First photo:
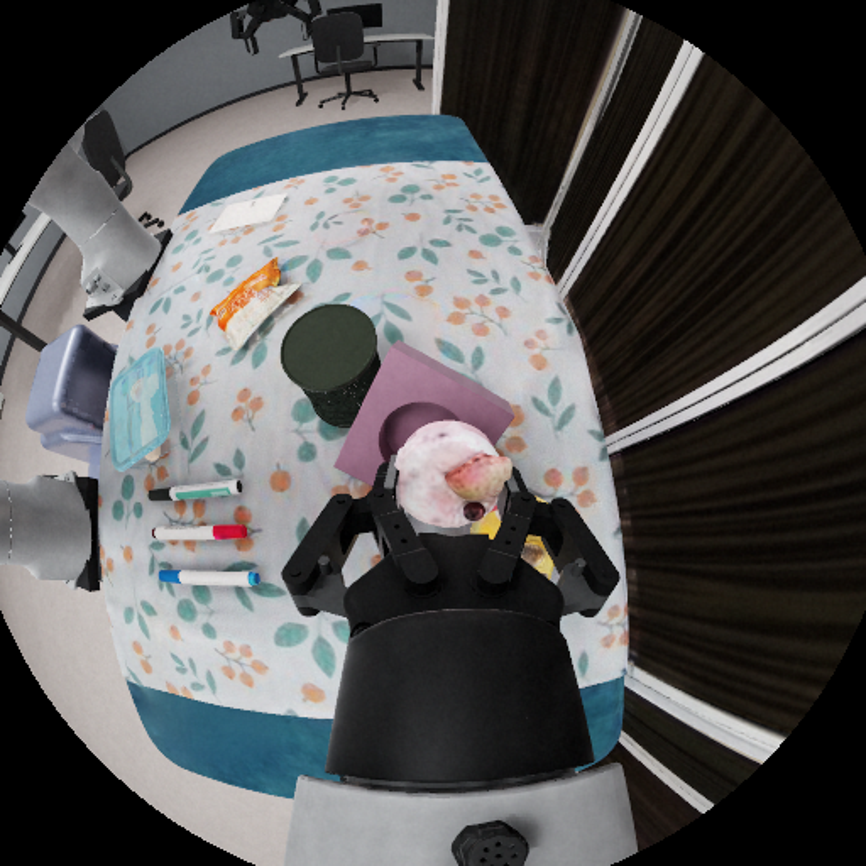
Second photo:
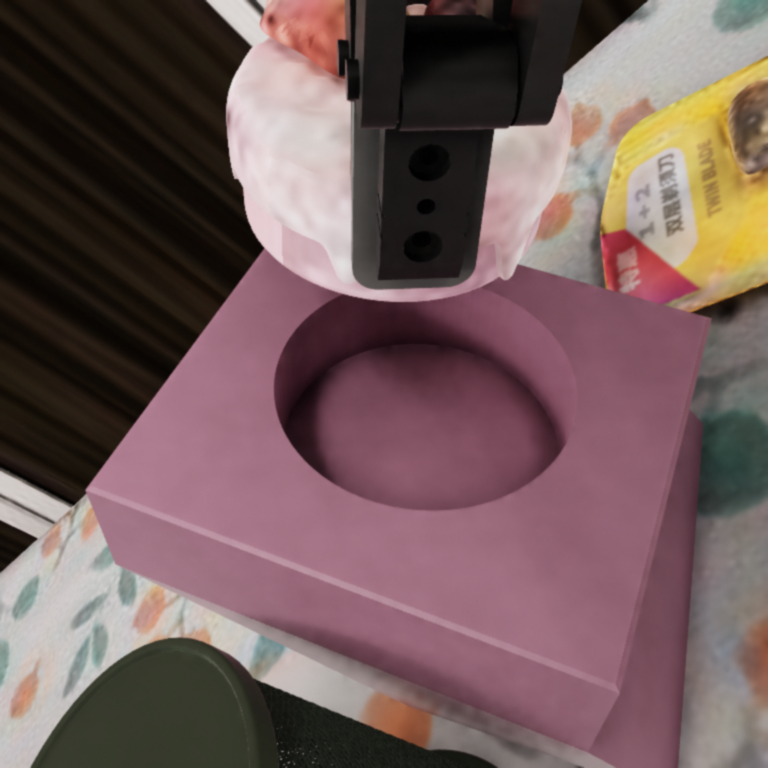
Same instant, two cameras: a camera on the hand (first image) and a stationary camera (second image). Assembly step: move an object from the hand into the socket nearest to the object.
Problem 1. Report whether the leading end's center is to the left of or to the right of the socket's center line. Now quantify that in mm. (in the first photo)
Right, 19.2 mm
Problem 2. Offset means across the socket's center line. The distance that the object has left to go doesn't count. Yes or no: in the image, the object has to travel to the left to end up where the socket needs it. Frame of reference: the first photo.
Yes
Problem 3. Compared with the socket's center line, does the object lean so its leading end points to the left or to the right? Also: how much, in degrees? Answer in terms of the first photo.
Left, 1°
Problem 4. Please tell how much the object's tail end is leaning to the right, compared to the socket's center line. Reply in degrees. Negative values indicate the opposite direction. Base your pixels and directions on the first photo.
1
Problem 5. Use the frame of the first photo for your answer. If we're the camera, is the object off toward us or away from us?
toward us
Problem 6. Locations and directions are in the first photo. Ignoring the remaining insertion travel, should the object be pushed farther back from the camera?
Yes.
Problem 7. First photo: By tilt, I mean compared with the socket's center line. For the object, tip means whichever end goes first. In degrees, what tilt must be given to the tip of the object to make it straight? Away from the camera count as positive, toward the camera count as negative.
+2°
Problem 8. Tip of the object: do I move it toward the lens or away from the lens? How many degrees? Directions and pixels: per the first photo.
Away from the lens, 2°
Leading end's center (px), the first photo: x=448, y=462
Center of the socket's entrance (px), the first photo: x=423, y=444
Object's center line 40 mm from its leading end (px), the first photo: x=447, y=502
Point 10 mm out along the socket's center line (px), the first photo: x=421, y=451
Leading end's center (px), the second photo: x=392, y=205
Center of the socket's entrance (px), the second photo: x=425, y=382
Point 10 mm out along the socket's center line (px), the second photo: x=427, y=352
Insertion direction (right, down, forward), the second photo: [-0.02, 0.65, 0.76]
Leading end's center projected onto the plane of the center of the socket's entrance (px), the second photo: x=388, y=321
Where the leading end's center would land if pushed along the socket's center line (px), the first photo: x=449, y=438
